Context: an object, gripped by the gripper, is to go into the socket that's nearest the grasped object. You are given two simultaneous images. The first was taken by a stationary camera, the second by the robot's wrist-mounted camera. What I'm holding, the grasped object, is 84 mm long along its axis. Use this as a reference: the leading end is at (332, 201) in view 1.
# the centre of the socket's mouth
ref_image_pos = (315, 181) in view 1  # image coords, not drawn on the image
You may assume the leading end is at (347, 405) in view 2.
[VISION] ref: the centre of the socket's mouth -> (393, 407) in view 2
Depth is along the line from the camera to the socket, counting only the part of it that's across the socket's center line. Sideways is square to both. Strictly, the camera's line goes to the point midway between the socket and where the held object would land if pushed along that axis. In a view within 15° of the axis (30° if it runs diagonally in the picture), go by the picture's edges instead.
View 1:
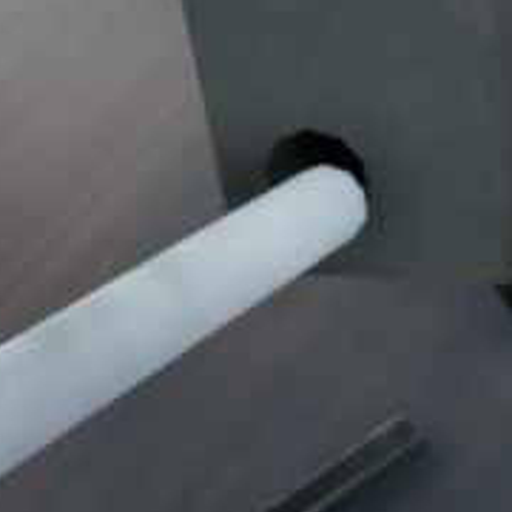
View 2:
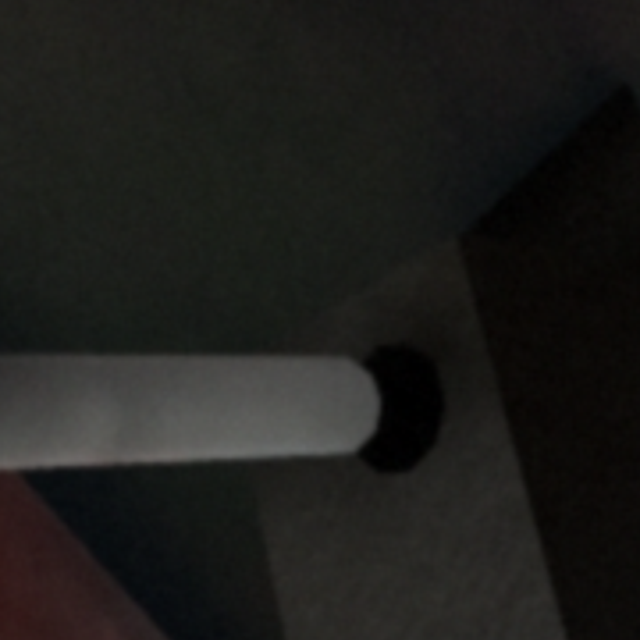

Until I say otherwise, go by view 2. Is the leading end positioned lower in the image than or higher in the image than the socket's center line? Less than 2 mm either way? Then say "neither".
neither
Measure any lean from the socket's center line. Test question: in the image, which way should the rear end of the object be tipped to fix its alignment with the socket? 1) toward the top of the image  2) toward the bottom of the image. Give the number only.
1
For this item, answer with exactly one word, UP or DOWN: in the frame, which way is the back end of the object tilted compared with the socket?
DOWN
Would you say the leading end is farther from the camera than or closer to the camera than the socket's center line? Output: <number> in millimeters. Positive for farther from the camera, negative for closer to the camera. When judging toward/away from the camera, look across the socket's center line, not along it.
2.4
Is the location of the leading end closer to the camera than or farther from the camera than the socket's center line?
farther
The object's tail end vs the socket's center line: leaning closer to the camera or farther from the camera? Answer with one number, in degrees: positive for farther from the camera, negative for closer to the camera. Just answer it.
-6
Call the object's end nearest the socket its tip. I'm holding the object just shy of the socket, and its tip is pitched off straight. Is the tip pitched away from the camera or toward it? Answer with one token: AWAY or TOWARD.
AWAY
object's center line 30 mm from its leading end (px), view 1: (109, 341)
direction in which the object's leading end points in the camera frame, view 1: [0.67, -0.38, 0.64]
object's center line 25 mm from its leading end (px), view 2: (81, 410)
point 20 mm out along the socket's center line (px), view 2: (170, 377)
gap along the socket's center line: 2.0 mm
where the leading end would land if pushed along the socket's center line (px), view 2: (367, 408)
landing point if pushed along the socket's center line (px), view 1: (343, 190)
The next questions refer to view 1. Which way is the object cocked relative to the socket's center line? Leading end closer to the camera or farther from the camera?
farther
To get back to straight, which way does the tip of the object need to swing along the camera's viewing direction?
Toward the camera
